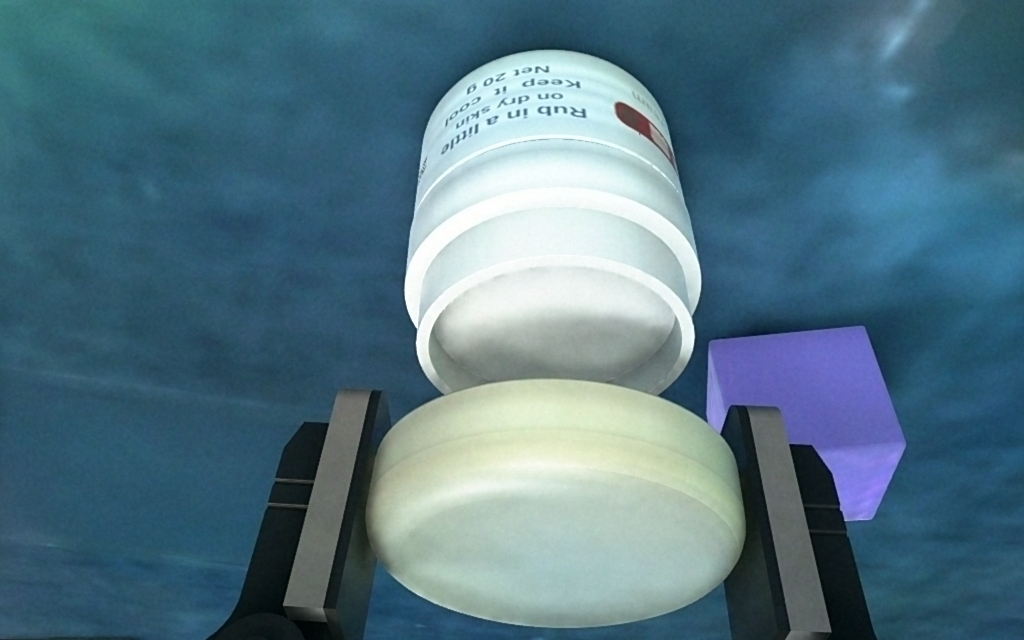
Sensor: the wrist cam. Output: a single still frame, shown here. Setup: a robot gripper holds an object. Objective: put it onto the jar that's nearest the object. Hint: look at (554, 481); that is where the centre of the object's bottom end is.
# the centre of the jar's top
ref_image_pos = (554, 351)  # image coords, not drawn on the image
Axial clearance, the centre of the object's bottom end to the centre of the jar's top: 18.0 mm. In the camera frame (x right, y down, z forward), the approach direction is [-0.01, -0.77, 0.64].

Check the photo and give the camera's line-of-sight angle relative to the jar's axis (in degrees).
53°
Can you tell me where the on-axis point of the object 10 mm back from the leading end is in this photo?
(552, 542)
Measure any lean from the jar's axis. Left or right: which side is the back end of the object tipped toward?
Left
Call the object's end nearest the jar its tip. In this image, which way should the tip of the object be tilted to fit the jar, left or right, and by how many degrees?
Left, 3 degrees
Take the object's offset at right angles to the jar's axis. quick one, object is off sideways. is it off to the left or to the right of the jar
to the left
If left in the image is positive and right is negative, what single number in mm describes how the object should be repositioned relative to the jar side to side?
-1.0 mm
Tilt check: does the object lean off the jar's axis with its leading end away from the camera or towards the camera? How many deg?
away, 1°
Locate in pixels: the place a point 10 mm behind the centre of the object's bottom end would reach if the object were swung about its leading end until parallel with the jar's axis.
(556, 542)
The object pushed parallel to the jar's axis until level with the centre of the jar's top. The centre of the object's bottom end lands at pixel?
(550, 385)
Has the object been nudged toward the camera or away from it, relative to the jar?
Away from it
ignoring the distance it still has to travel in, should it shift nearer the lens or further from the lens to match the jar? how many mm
nearer the lens, 9.4 mm
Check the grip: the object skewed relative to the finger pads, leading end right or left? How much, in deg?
0°
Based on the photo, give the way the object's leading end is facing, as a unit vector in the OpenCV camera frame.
[0.05, -0.76, 0.64]
